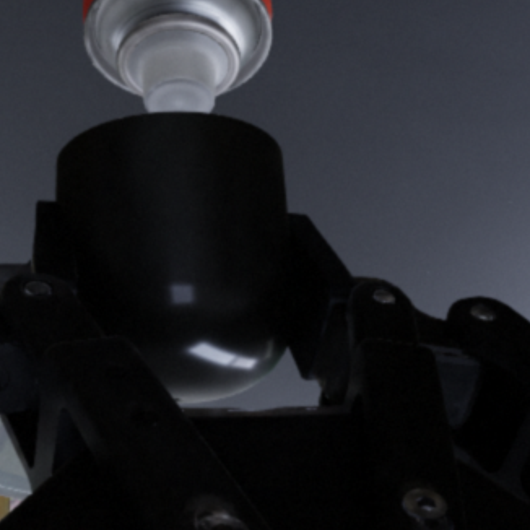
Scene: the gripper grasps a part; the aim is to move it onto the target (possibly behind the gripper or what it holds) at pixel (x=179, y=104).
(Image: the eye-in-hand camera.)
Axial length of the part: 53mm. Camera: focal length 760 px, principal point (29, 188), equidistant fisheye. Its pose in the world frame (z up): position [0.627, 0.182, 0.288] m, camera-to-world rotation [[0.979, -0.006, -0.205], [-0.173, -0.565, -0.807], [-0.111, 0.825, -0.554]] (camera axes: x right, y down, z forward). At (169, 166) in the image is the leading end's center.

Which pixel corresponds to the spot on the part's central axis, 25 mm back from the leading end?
(172, 270)

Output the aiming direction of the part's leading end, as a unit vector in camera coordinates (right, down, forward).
[0.04, -0.92, 0.40]

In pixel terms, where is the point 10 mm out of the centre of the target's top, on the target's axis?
(179, 136)

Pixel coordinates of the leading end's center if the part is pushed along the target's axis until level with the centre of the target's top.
(169, 100)

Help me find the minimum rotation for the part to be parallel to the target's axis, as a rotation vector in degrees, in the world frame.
[-11, -2, 0]

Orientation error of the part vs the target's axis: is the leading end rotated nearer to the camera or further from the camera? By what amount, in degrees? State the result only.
10.8° nearer

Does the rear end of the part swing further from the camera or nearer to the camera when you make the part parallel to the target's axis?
Nearer

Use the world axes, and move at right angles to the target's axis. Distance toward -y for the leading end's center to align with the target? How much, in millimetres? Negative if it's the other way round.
1.5

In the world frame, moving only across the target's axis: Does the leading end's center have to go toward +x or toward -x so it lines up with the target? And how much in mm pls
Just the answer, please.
2.3 mm +x
